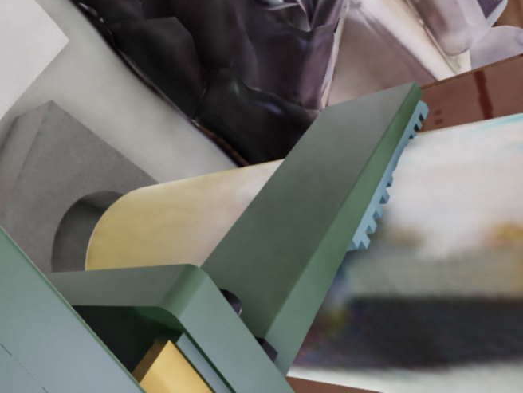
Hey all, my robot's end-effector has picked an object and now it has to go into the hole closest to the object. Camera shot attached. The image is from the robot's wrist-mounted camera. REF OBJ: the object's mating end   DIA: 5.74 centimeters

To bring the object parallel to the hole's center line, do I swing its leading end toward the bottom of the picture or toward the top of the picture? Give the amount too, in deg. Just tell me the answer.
Down, 6°

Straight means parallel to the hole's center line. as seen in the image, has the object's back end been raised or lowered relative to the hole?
it's been lowered.

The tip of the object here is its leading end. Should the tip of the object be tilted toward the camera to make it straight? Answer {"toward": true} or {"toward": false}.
{"toward": true}

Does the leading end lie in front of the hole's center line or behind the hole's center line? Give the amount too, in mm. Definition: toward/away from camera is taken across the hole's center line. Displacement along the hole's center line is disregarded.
In front, 5.5 mm

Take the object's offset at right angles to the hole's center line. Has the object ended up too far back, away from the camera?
No
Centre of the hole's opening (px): (115, 264)
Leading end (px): (151, 266)
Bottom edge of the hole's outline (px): (126, 341)
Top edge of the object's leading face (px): (144, 189)
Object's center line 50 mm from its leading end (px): (253, 266)
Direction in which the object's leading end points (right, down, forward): [-0.69, 0.13, 0.72]
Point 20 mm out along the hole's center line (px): (151, 257)
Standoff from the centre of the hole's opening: 24.8 mm
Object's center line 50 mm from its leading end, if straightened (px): (268, 247)
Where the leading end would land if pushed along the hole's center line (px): (105, 274)
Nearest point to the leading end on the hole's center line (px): (160, 256)
